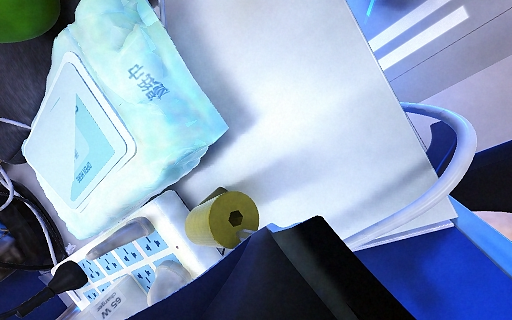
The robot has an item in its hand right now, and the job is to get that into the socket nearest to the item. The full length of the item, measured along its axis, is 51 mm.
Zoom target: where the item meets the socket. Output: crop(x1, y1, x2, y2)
crop(190, 190, 290, 290)
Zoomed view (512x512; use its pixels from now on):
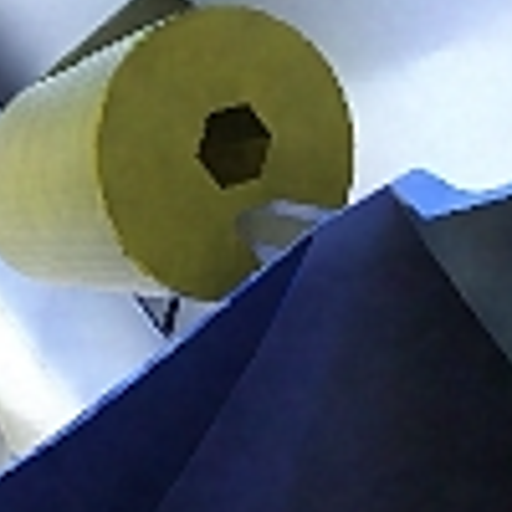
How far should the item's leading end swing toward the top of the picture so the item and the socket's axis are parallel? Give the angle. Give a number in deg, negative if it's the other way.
-7
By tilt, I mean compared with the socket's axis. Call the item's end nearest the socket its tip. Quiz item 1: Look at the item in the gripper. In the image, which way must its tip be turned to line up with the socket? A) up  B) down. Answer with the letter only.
B
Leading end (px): (245, 225)
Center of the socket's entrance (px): (234, 145)
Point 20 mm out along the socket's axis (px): (332, 126)
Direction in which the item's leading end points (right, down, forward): [-0.53, 0.20, 0.82]
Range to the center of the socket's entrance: 10.5 cm
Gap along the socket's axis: 2.8 mm
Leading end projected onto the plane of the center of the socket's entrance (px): (233, 225)
